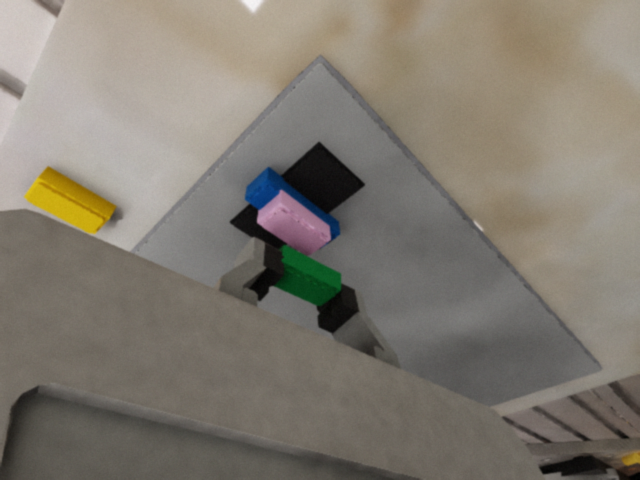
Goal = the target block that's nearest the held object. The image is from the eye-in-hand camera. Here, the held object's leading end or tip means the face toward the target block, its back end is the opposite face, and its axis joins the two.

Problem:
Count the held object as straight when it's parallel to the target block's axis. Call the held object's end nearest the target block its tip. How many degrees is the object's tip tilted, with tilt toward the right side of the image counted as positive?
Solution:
5°

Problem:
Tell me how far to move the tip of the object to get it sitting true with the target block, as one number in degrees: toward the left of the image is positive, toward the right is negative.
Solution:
5°

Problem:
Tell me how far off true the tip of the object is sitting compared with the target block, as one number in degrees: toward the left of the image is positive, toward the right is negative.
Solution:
-5°

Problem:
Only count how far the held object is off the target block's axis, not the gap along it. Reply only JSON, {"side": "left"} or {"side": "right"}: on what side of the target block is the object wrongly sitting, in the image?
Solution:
{"side": "right"}

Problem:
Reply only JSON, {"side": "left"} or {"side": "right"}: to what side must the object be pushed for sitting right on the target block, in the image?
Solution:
{"side": "left"}

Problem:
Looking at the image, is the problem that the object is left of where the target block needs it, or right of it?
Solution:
It's right of it.

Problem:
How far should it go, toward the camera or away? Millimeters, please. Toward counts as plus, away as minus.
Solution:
+13.4 mm

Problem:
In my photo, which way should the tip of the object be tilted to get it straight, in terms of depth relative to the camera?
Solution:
Away from the camera

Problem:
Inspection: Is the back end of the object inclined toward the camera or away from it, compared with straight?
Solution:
The back end is inclined 2° away from the camera.

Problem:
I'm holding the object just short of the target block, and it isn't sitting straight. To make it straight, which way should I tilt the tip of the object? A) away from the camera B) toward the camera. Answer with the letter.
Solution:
A

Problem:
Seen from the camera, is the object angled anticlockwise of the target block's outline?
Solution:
Yes

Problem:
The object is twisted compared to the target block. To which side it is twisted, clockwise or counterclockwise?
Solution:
Counterclockwise

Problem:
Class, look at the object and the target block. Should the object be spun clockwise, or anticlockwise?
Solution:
clockwise
